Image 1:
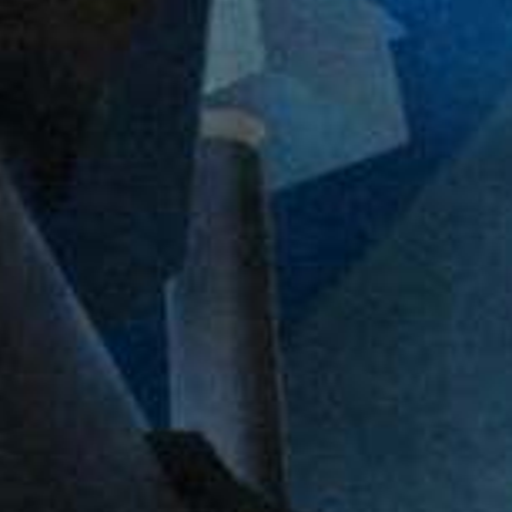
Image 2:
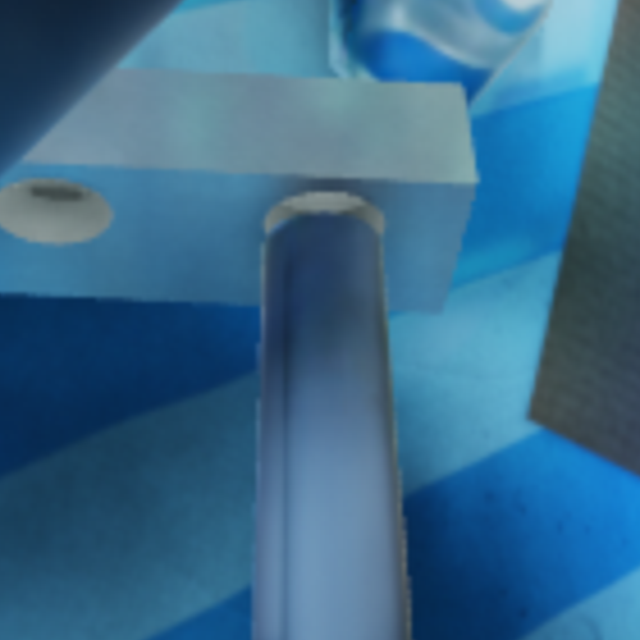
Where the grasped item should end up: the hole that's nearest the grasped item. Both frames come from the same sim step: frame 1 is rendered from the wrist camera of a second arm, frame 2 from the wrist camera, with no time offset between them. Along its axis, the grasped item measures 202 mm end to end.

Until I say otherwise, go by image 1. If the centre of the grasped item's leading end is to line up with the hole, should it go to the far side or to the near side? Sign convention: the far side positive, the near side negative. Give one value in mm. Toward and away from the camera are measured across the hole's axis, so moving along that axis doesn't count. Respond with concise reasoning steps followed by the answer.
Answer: Image 1: leading end at (212, 161), hole at (212, 135)
Image 2: leading end at (322, 244), hole at (324, 225)
Let g be the gap along the axis, d the offset away from image 1's camera, and s the offset to the right in image 1
s ≈ -0.8 mm
In image 1 it looks 7.4 mm out along the axis: 0.89 g + 0.46 d = 7.4
In image 2 it looks -0.6 mm across the axis (right is positive): -0.76 d + 0.65 s = -0.6
Solving: g = 8.3 mm, d = 0.1 mm
=> -0.1
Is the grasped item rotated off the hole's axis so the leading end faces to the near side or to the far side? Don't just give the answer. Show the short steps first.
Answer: Leading end at (212, 161)
50 mm back along its center line: (222, 330)
If it were straight, that would be at (235, 336)
The difference has a component of 4.2 px to the near side
At about 1.57 px/mm, that's 4.2 / 1.57 = 2.7 mm
Its back end leans asin(2.7 / 50) = 3° that way, so its leading end points to the far side
=> Far side
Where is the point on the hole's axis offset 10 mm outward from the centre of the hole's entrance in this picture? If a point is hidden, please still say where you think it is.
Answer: (216, 167)
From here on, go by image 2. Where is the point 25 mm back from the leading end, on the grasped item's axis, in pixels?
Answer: (323, 306)
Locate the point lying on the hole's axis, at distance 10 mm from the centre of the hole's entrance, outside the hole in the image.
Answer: (324, 250)
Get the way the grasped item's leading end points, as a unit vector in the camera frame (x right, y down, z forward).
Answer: [0.03, -0.72, 0.70]
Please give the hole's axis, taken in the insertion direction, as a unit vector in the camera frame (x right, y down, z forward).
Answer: [0.03, -0.77, 0.63]
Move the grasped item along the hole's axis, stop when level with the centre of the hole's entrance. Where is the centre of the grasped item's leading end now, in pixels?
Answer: (321, 224)
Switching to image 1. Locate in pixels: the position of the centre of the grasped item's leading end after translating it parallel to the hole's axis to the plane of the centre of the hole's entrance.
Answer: (209, 135)
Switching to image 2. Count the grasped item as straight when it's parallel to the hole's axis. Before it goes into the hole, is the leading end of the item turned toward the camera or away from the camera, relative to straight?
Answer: away
